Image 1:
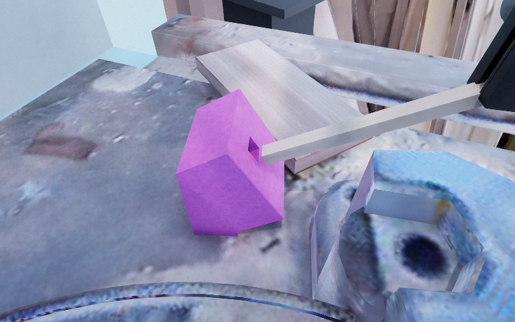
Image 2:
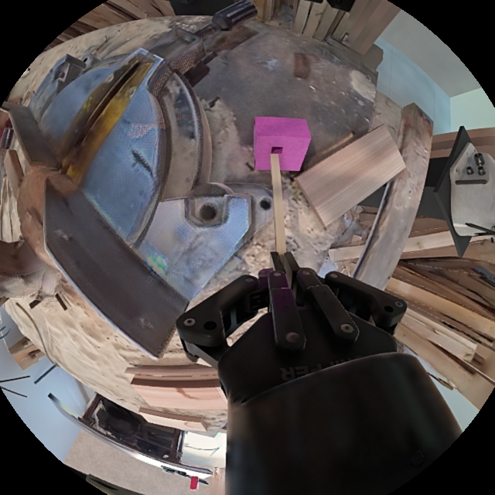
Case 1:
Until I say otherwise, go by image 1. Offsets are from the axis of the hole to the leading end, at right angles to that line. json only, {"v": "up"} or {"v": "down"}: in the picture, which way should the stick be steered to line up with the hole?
{"v": "up"}
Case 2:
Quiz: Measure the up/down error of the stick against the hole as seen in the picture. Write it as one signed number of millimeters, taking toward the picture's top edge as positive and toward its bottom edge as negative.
-5.0 mm
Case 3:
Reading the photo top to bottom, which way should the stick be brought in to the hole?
Toward the top
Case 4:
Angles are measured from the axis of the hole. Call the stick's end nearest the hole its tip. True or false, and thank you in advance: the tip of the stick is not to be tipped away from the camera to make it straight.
False
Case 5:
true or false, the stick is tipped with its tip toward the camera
true
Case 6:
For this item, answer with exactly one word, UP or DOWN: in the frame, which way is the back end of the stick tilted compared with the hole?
DOWN
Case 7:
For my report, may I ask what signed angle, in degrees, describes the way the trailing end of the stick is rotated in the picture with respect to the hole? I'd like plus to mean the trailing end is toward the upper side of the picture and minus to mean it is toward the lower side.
-4°
